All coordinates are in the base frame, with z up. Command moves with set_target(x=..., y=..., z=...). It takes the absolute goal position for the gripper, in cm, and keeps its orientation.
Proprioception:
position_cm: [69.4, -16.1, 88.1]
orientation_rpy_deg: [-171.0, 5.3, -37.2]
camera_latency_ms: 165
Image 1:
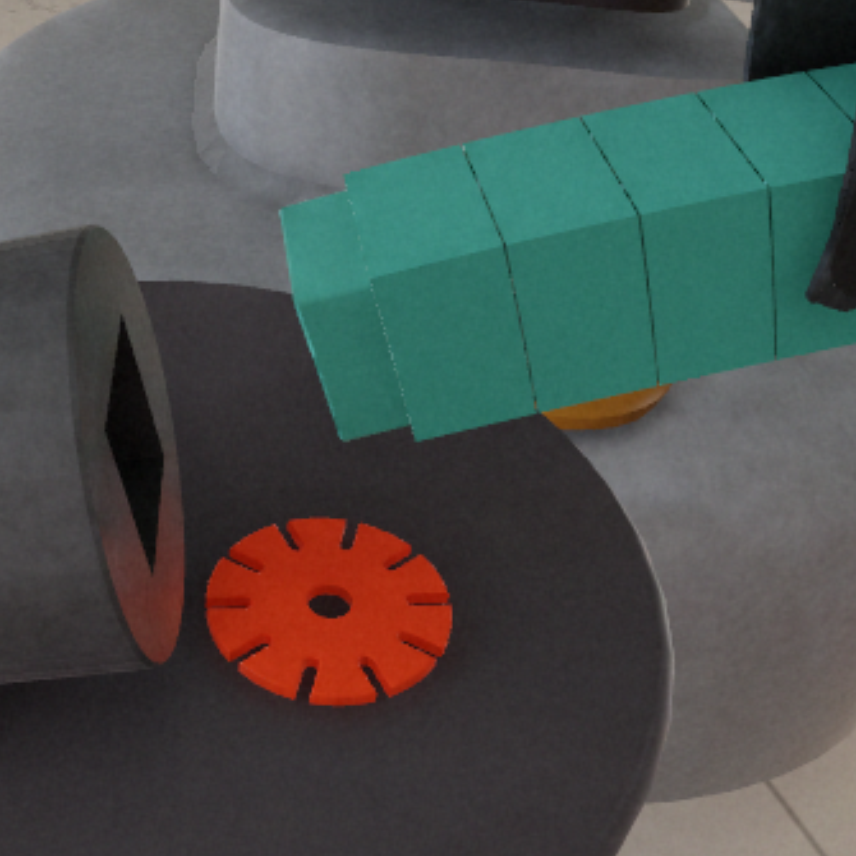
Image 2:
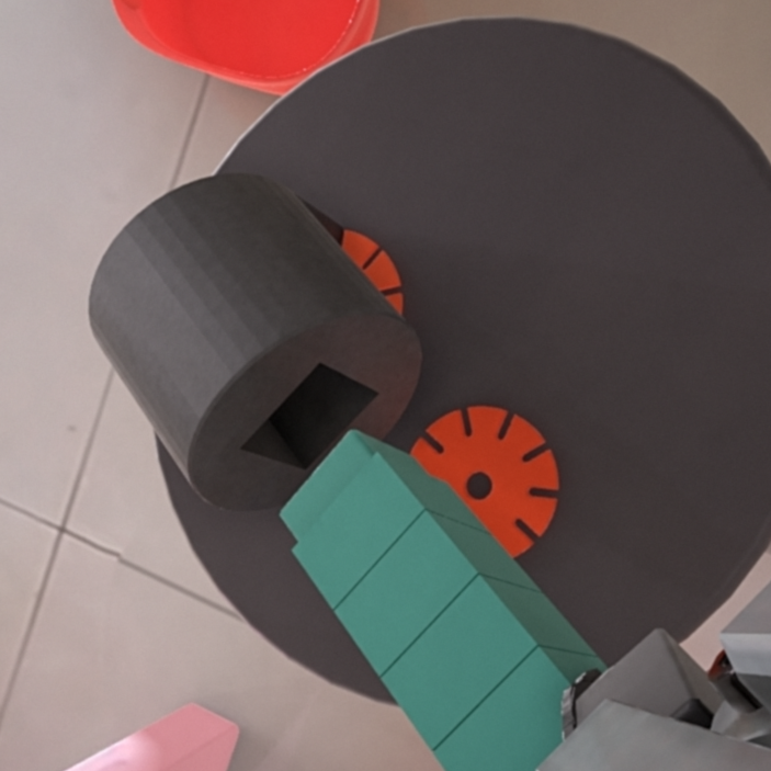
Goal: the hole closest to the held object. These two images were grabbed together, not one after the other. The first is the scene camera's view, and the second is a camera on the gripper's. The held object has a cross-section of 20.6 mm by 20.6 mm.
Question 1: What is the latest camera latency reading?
165 ms
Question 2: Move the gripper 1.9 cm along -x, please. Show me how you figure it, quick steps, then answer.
Now at [69.4, -16.1, 88.1]
Move by [-1.9, 0.0, 0.0]
x: 69.4 - 1.9 = 67.5
y: -16.1 + 0.0 = -16.1
z: 88.1 + 0.0 = 88.1
So: set_target(x=67.5, y=-16.1, z=88.1)
